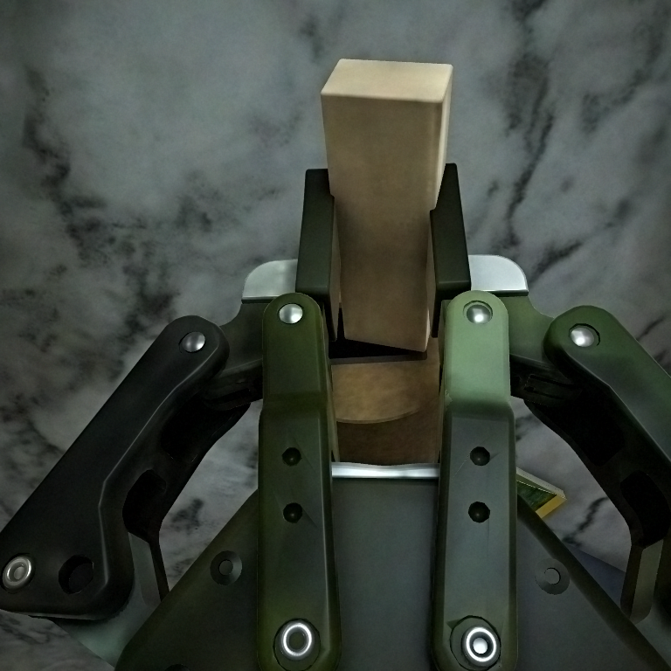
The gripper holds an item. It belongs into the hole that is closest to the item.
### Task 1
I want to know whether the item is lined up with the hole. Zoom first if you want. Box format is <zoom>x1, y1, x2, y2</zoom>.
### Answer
<zoom>200, 30, 610, 440</zoom>
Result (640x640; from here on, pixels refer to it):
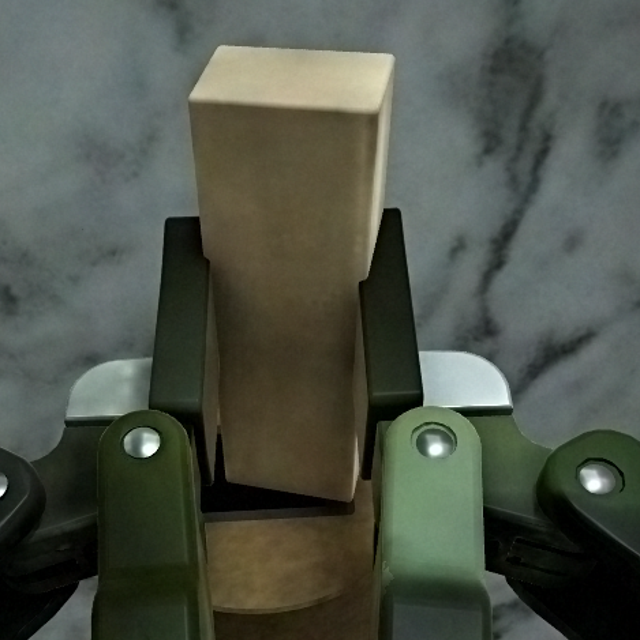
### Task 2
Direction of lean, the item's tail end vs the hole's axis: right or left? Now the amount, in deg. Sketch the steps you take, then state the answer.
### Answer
Leading end at (296, 464)
50 mm back along its center line: (294, 248)
If it were straight, that would be at (292, 248)
The difference has a component of 1.3 px right
At about 6.64 px/mm, that's 1.3 / 6.64 = 0.2 mm
Its tail end leans asin(0.2 / 50) = 0° that way
=> 0°
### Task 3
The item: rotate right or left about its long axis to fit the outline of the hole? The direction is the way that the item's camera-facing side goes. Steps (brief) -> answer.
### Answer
Across its leading end, its midline runs from (235, 454) to (358, 474)
Matched to the hole, that would run from (233, 467) to (359, 460)
So it's rolled about 16° left
=> Right
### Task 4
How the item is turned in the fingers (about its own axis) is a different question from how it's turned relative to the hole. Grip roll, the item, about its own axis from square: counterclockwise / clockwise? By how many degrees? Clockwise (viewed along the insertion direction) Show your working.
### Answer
Across its leading end, its midline runs from (235, 454) to (358, 474)
Square in the fingers, that would run from (233, 465) to (359, 463)
So it's rolled about 13° clockwise
=> Clockwise, 13°
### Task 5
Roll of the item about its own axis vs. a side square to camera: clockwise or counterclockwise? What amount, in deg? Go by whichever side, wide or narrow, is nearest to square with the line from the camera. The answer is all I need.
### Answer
Clockwise, 13°
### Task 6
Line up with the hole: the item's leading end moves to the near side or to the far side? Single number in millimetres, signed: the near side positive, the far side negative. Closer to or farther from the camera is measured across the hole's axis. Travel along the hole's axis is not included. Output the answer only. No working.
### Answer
-1.7
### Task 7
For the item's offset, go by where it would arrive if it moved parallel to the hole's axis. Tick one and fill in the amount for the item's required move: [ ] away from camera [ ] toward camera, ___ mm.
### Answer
Away from camera, 1.7 mm
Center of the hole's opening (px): (255, 469)
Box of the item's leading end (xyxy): [225, 427, 365, 504]
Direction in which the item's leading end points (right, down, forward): [0.08, 0.64, 0.76]
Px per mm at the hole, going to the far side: 3.8
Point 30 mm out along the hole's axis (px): (247, 356)
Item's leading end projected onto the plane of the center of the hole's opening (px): (296, 474)
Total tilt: 0°
